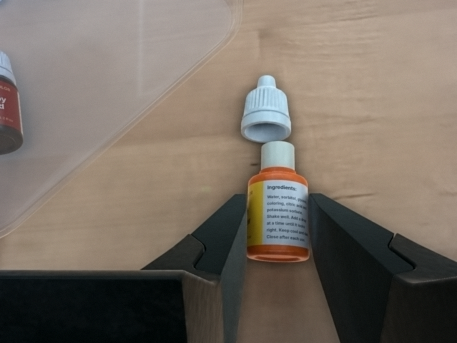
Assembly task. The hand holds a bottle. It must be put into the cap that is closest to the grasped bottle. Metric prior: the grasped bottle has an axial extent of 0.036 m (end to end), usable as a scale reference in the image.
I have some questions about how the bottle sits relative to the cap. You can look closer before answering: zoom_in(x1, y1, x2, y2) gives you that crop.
zoom_in(190, 80, 410, 300)
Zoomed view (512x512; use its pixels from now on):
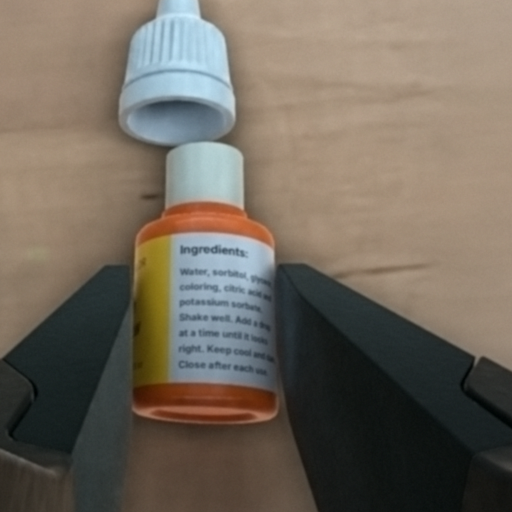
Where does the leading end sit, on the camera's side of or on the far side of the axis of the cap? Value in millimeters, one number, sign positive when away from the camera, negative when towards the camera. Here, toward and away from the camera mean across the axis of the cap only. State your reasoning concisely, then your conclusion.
Leading end at [204, 158], cap at [176, 122]
Gap along the axis ≈ 6.5 mm
Pushed straight in, it lands at [204, 117]
Its miss has a component of 5.3 px towards the camera
Scale that way ≈ 3.01 px/mm
Offset = 5.3 / 3.01 = 1.8 mm
So: -1.8
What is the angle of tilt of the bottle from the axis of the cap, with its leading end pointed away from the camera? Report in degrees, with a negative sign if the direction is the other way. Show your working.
If it were straight, the bottle would be seen about 67° from end-on
It's seen about 66° from end-on
Its rear end leans 67 - 66 = 1° towards the camera, so its leading end points away from the camera
So: 1
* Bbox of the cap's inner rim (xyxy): [127, 100, 225, 142]
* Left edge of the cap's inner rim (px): [127, 122]
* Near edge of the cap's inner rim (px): [175, 100]
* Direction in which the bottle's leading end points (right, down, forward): [0.05, -0.94, 0.35]
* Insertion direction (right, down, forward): [0.05, -0.94, 0.33]
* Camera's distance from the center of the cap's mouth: 12.3 cm
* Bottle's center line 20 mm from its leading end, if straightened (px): [203, 294]
